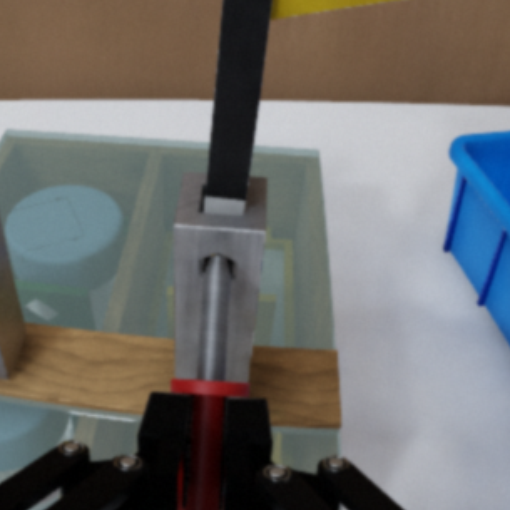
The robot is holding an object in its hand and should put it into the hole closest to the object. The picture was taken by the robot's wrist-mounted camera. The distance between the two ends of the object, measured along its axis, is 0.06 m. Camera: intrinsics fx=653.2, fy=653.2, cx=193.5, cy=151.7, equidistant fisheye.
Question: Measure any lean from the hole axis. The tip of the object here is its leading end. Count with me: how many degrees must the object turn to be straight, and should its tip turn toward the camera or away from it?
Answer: 35 degrees, away from the camera.
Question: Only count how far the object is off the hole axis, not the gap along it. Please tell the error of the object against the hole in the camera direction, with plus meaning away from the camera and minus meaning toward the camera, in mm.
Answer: -6.6 mm
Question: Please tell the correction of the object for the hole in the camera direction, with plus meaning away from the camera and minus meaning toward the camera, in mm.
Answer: +6.6 mm
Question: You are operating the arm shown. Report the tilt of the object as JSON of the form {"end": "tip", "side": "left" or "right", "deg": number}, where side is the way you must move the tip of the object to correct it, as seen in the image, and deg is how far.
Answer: {"end": "tip", "side": "right", "deg": 3}
